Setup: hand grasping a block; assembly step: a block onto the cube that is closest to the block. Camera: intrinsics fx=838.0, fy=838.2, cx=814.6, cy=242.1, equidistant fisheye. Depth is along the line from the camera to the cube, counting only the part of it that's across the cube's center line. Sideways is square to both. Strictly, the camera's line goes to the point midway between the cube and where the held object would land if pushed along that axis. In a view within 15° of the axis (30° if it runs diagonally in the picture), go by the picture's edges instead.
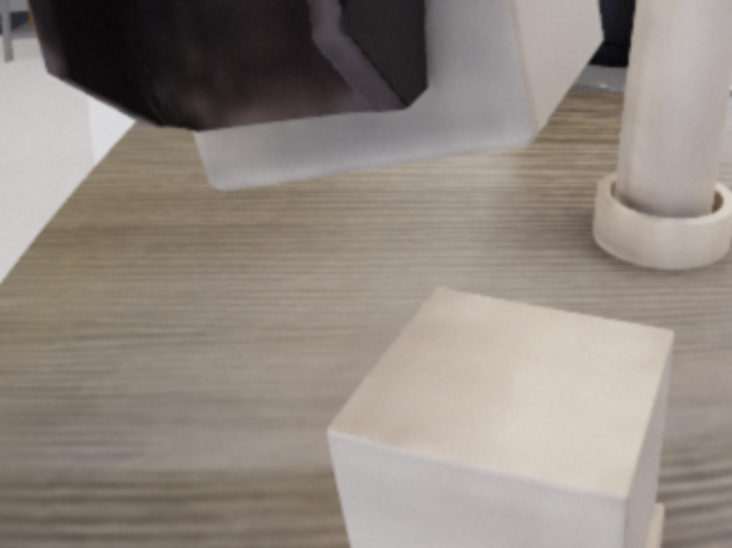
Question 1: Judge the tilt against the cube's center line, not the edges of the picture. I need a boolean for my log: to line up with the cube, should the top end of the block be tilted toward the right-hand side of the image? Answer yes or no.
yes

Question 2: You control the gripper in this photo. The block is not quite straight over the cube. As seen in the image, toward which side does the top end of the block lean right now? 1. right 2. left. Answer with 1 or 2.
2

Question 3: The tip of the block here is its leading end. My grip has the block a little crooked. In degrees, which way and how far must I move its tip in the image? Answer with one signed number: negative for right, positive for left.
15°

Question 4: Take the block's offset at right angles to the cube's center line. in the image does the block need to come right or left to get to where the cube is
right
